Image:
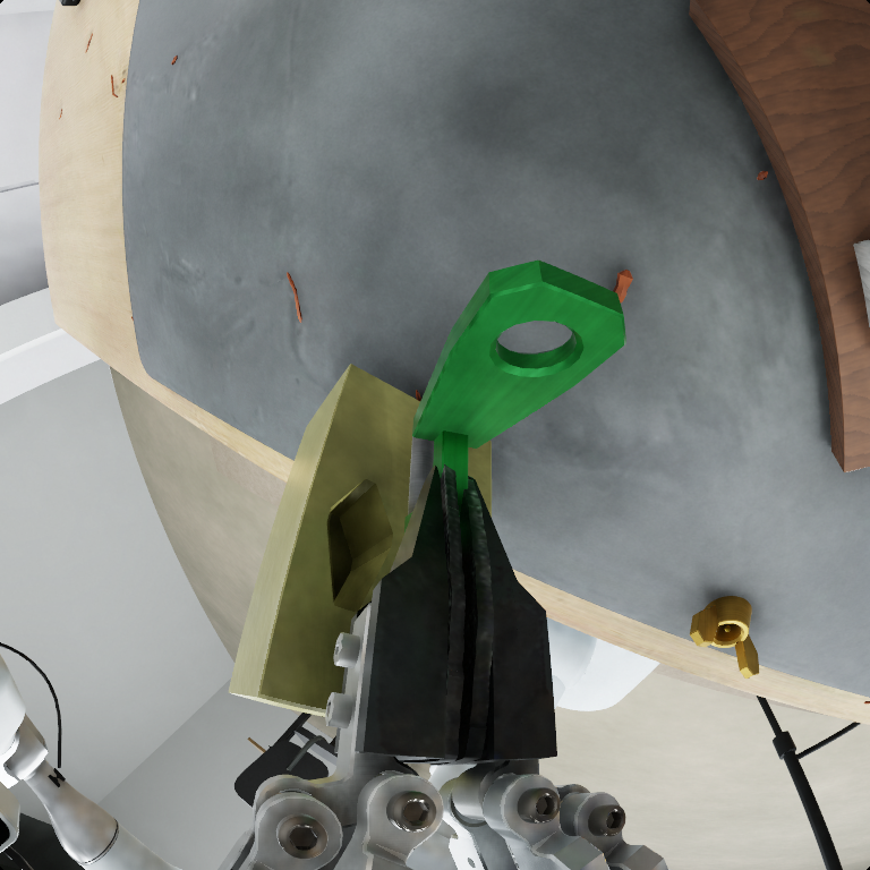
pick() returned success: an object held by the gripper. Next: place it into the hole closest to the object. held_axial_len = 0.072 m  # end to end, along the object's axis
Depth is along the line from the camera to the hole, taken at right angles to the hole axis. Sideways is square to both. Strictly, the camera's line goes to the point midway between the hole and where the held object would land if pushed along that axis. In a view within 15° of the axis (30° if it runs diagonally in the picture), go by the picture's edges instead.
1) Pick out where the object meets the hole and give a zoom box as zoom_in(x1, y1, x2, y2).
zoom_in(270, 240, 700, 670)
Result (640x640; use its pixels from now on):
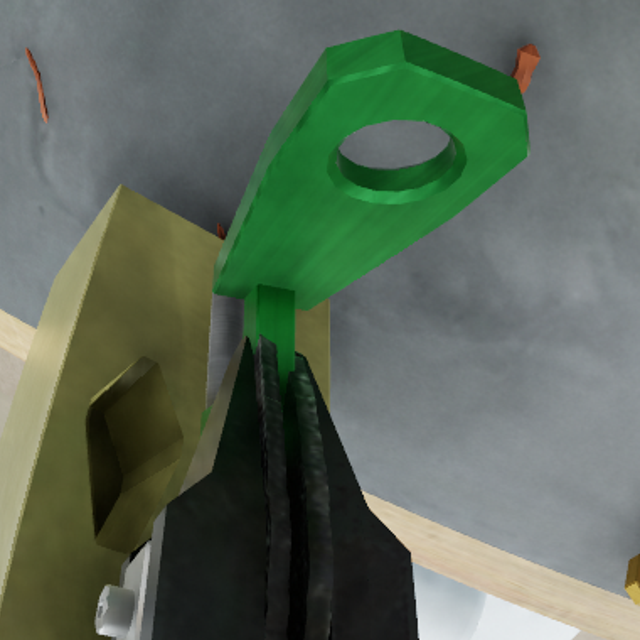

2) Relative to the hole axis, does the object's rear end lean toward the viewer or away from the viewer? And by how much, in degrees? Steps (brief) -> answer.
If it were straight, the object would be seen about 45° from end-on
It's seen about 25° from end-on
Its rear end leans 45 - 25 = 20° toward the viewer, so its leading end points away from the viewer
=> 20 deg toward

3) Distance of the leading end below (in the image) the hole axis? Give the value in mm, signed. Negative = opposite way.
-4.2

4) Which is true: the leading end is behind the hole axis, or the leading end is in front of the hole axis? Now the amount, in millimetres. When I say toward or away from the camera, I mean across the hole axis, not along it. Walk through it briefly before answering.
Leading end at (220, 349), hole at (132, 447)
Gap along the axis ≈ 10.6 mm
Pushed straight in, it lands at (190, 373)
Its miss has a component of 91.2 px away from the viewer
Scale that way ≈ 4.36 px/mm
Offset = 91.2 / 4.36 = 20.9 mm
=> 20.9 mm behind
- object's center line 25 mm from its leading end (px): (273, 297)
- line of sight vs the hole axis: 33 deg
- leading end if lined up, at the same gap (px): (162, 426)
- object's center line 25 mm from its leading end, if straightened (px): (309, 277)
